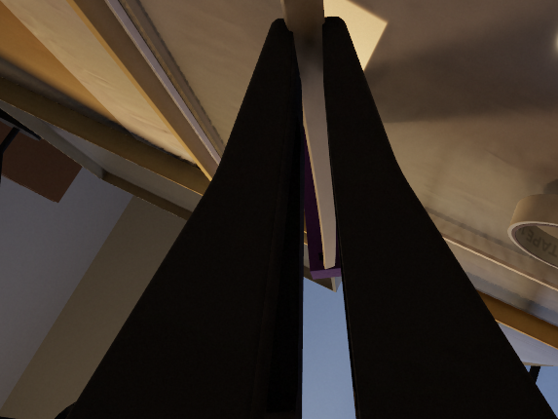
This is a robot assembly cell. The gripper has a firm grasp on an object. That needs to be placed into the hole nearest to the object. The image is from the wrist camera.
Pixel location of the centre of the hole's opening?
(324, 256)

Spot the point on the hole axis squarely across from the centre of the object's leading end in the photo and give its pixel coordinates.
(324, 255)

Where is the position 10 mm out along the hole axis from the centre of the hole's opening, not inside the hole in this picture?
(324, 252)

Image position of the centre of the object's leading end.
(329, 264)

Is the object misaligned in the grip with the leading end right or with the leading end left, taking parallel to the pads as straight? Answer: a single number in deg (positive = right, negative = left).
-0.7

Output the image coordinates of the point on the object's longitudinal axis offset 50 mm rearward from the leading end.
(327, 247)

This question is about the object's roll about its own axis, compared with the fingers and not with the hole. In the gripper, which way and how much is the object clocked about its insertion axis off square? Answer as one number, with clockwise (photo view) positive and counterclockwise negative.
-16.8°

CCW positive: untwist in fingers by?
-16.8°

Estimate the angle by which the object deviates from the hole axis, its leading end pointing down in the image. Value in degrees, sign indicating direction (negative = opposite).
0.7

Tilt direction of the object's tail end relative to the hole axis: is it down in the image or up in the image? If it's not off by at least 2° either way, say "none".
none

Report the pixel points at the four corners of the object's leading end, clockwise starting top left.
(323, 264), (333, 260), (335, 265), (325, 269)

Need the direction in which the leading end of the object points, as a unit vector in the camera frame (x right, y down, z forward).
[-0.01, 0.34, 0.94]

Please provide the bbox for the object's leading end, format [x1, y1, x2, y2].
[323, 260, 335, 269]

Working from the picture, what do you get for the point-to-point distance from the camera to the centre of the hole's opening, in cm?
30.6 cm

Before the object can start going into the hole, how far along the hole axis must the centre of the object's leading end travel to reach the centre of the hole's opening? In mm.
Hard to tell when looking along the axis: roughly 0 to 13 mm. A side view would settle it.

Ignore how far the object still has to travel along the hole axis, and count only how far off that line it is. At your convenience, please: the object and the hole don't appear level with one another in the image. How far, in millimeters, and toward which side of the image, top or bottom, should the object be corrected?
Toward the top, 5.5 mm

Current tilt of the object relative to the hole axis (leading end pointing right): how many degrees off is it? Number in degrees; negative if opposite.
-0.3

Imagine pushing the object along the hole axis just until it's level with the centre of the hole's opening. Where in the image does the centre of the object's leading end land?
(329, 265)

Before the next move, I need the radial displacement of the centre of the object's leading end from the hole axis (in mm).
6.1 mm
